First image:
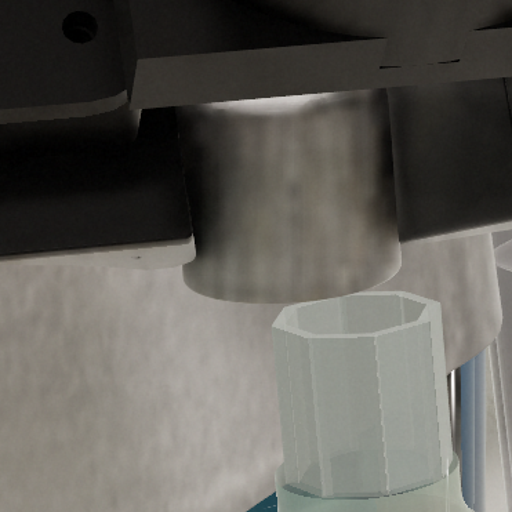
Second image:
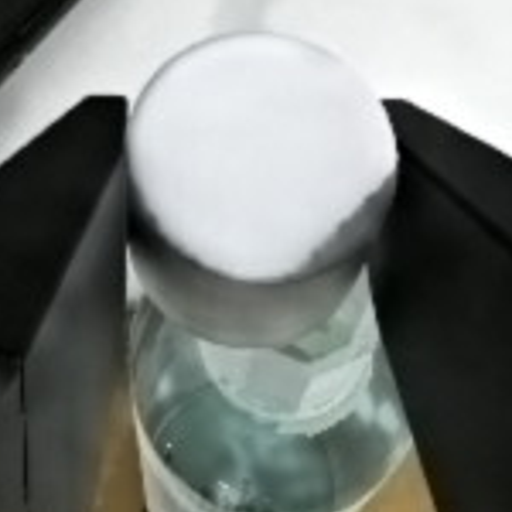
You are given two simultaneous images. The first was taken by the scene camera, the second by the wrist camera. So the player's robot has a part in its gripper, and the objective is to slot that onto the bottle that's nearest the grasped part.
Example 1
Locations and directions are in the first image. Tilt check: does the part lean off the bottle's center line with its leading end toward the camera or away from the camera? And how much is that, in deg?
Away, 1°
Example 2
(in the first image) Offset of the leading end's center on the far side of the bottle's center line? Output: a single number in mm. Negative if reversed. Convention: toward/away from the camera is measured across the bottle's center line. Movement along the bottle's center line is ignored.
3.2
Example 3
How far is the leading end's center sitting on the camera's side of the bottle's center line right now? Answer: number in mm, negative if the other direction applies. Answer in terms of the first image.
-3.2
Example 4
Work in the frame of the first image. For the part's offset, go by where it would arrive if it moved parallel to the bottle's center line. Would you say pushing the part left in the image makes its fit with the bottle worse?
Yes
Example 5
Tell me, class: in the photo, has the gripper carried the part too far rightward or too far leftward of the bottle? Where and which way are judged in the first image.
It has carried it too far leftward.
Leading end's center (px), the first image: (292, 273)
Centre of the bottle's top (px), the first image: (356, 314)
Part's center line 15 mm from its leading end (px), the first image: (282, 135)
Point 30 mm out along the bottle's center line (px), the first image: (332, 34)
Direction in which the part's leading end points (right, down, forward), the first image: [0.05, 0.96, 0.29]
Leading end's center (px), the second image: (244, 231)
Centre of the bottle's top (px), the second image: (301, 286)
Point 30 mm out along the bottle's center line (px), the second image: (339, 165)
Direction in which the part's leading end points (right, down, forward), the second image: [0.04, 0.50, 0.86]
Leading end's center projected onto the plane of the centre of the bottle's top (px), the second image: (241, 245)
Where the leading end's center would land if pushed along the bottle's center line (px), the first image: (296, 311)
